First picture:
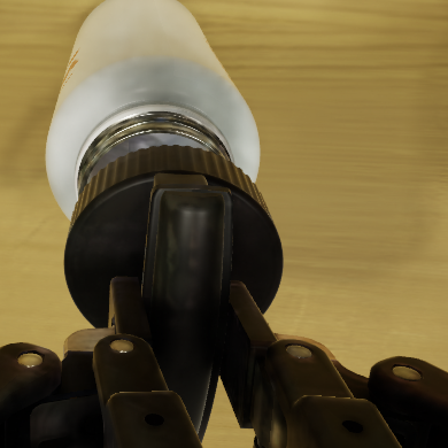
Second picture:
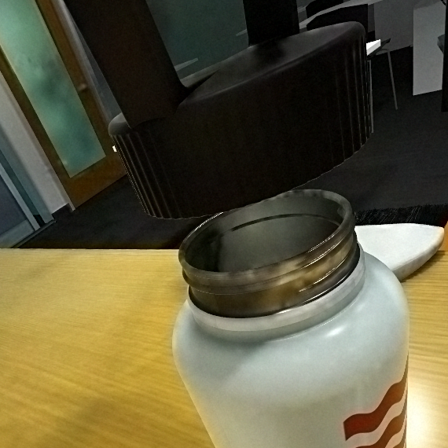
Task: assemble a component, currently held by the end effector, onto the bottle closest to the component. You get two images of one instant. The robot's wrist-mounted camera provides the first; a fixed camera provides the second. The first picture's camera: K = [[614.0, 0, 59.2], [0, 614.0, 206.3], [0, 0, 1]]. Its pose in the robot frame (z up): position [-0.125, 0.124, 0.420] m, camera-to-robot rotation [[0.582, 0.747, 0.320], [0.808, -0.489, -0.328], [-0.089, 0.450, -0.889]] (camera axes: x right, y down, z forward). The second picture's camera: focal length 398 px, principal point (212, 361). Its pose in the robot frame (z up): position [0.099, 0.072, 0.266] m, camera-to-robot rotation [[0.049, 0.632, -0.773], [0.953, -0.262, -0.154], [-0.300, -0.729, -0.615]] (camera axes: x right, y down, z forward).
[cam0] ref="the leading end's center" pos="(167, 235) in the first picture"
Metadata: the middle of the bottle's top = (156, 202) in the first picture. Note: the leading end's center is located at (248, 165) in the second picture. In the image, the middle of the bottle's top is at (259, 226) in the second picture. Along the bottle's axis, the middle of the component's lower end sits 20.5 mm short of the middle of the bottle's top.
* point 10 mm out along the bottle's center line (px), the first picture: (158, 214)
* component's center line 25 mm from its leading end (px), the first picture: (171, 275)
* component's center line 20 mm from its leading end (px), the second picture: (229, 87)
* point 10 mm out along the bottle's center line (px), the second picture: (252, 197)
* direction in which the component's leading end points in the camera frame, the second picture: [0.32, 0.73, 0.60]
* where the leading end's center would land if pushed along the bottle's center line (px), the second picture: (264, 230)
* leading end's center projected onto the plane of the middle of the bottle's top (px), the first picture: (164, 208)

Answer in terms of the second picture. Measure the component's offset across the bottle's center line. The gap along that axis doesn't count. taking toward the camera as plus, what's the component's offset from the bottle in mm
+3.7 mm

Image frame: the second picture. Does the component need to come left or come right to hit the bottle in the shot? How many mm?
Left, 1.1 mm

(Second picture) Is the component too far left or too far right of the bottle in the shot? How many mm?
Right, 1.1 mm

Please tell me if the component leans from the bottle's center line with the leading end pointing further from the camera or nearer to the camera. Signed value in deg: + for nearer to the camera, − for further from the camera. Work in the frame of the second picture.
+1

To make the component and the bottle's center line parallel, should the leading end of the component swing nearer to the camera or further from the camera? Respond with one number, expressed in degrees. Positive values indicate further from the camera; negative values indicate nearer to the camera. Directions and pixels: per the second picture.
+1

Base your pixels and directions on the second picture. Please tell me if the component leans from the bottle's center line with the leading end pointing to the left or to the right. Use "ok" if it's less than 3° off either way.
ok
